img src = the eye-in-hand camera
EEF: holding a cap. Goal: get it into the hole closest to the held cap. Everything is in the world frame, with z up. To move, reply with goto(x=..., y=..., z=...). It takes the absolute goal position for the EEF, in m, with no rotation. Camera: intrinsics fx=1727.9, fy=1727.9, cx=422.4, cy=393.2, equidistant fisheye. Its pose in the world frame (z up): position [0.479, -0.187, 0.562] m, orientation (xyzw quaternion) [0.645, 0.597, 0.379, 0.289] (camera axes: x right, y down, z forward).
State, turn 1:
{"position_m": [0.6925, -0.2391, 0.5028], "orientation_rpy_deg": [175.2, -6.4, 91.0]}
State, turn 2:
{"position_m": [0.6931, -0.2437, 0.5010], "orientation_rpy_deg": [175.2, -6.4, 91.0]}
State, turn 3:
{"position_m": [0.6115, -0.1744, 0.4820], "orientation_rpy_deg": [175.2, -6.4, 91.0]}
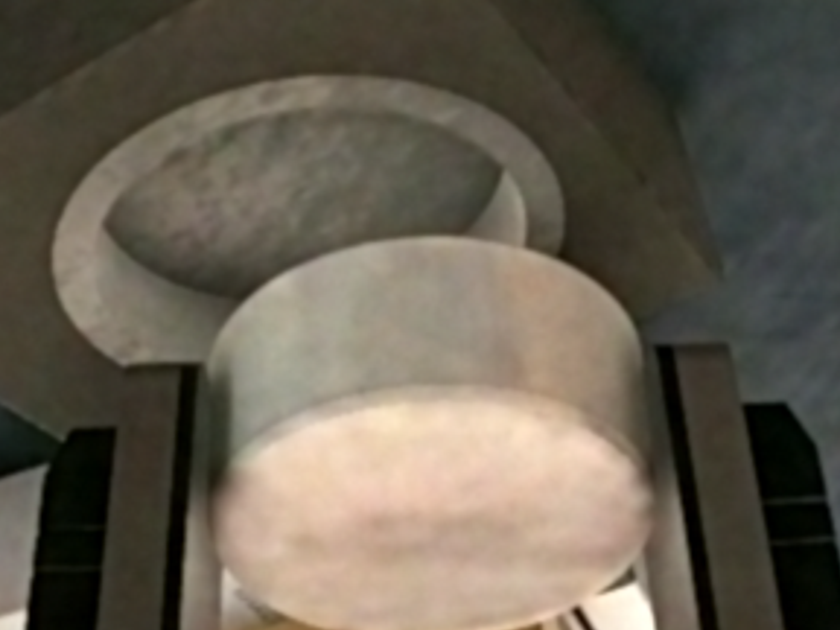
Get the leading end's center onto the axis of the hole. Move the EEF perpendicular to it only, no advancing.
goto(x=0.6072, y=-0.1836, z=0.4820)
